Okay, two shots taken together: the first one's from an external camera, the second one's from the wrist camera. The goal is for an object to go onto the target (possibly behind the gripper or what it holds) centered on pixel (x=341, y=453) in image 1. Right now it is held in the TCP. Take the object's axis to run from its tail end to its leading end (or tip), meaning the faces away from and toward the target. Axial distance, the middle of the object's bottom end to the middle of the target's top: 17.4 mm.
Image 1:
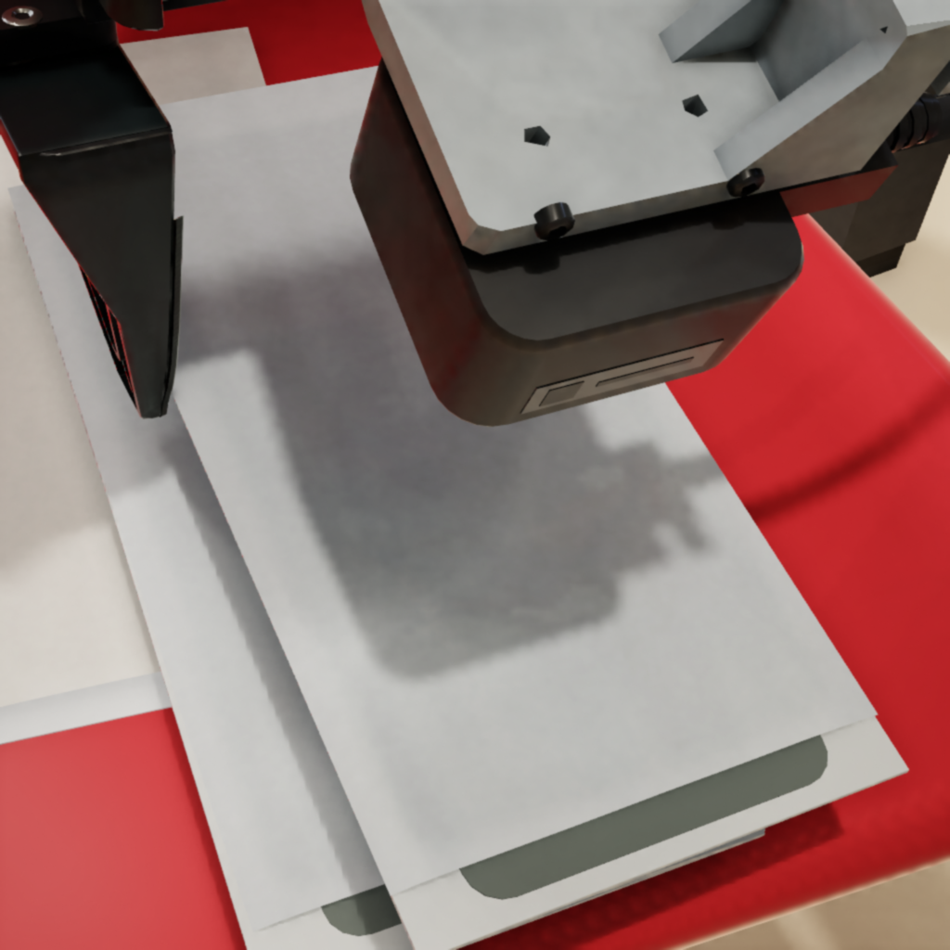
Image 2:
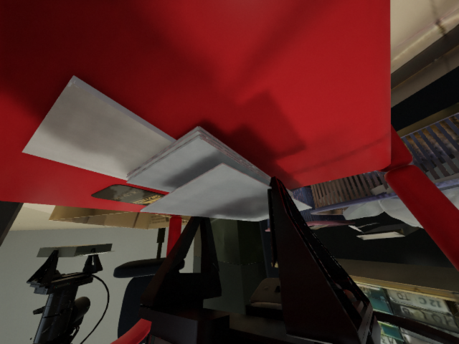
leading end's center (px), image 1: [437, 415]
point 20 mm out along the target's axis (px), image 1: [341, 385]
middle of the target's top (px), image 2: [232, 193]
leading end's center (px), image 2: [250, 208]
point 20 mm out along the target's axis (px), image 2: [233, 212]
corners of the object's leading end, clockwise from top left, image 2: [139, 209], [222, 162], [312, 207], [257, 220]
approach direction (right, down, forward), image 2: [-0.06, -0.90, 0.42]
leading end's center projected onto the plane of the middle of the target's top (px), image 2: [248, 192]
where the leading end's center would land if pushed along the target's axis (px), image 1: [432, 474]
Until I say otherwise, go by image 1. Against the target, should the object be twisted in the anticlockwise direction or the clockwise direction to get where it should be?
clockwise
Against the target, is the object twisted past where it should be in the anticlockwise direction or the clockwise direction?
anticlockwise
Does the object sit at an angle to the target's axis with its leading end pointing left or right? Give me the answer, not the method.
left
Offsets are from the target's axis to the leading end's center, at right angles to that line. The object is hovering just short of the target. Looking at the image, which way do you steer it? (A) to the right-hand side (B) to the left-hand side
B
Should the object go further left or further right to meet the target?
left
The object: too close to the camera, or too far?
Too close
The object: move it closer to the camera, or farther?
Farther
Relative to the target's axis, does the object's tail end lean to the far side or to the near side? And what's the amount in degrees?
2° to the far side
